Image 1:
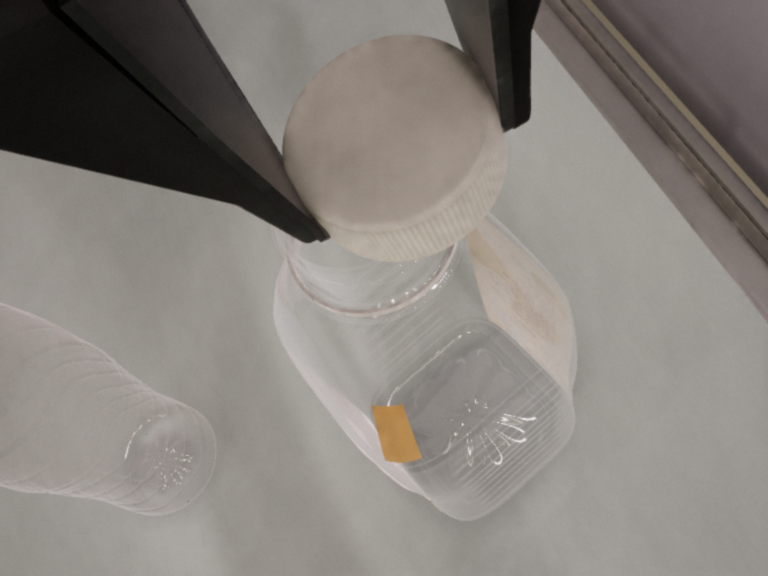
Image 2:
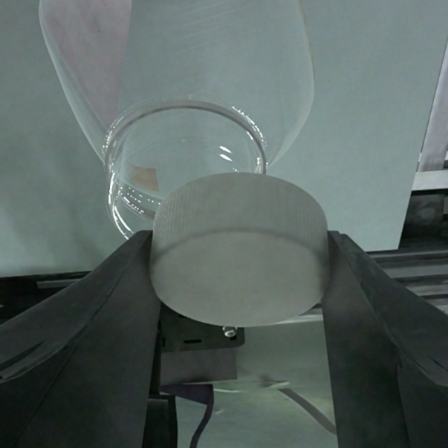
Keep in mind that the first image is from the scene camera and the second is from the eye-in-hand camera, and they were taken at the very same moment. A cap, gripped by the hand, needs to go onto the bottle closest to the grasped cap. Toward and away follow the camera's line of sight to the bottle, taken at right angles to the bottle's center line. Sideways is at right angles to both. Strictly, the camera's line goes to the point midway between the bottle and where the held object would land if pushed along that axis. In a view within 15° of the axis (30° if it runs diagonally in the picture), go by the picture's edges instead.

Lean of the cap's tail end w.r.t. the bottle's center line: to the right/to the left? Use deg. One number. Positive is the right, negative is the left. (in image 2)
-4

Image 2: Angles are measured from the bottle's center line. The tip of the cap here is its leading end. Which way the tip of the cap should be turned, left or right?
It should be turned to the left.

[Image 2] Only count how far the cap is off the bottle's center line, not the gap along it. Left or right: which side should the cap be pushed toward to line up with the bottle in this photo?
left

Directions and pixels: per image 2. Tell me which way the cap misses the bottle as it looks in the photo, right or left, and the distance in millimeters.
Right, 13.2 millimeters

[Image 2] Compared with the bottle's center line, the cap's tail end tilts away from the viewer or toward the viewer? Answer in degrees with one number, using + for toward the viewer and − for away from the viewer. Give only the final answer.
-5

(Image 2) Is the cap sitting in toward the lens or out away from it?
out

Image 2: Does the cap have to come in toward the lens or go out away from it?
in
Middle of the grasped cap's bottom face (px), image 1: [404, 166]
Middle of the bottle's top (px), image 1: [350, 196]
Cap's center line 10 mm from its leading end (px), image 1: [391, 141]
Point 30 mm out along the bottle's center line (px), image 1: [301, 108]
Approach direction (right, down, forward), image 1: [0.24, 0.40, 0.88]
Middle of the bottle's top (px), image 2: [186, 212]
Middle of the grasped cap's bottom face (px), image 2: [240, 230]
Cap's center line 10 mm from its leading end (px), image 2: [240, 264]
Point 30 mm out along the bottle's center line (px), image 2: [186, 312]
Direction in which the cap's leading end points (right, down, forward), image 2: [0.00, -0.78, 0.62]
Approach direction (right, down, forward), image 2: [-0.08, -0.73, 0.68]
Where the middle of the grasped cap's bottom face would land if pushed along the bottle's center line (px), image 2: [239, 217]
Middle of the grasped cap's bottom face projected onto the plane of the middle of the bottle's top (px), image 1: [409, 178]

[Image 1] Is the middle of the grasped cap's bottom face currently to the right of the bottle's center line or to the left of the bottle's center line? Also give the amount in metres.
Right, 0.0132 m

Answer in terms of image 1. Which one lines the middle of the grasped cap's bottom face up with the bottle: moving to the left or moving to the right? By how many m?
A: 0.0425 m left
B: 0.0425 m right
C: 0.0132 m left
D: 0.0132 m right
C

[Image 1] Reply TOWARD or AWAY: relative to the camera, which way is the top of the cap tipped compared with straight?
TOWARD

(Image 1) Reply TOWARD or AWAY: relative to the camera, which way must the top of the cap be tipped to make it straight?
AWAY
